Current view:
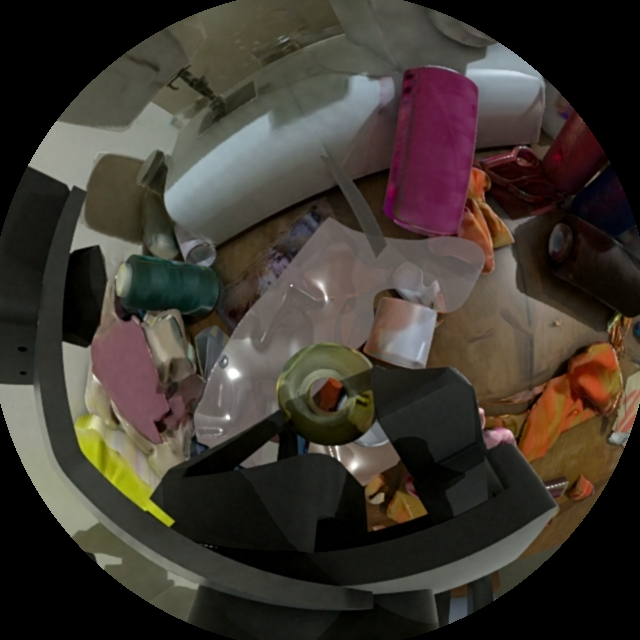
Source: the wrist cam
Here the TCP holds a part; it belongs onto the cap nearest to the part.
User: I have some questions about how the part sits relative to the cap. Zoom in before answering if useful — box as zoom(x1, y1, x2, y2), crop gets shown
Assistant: zoom(230, 270, 460, 500)
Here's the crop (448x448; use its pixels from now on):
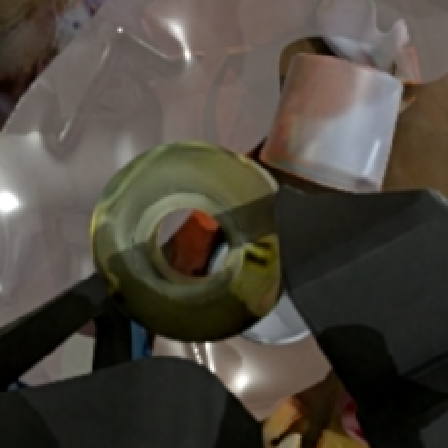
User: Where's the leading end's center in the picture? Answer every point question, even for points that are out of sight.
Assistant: (195, 241)
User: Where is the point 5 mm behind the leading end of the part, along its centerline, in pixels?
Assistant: (191, 244)
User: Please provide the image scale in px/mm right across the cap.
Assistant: 3.0
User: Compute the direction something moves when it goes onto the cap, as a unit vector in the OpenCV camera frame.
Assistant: [0.38, 0.02, 0.93]
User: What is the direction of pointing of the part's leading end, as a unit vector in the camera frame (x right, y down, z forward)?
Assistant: [0.27, 0.10, 0.96]
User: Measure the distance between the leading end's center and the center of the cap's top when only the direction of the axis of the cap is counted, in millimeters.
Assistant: 20.0
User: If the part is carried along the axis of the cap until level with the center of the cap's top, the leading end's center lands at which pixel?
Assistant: (215, 224)
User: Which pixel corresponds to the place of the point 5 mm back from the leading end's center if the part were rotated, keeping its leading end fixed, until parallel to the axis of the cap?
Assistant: (189, 245)
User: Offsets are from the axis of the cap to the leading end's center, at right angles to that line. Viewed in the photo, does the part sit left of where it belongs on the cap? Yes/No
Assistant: Yes
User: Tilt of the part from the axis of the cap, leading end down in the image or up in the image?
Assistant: down
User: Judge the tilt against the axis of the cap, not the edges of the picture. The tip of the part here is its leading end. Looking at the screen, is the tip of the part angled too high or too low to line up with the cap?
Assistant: Too low
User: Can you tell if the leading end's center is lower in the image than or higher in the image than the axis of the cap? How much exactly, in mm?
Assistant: 21.4 mm higher
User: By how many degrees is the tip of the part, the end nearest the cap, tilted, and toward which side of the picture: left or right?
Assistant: 6.7° to the left
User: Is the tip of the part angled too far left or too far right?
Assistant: Too far left
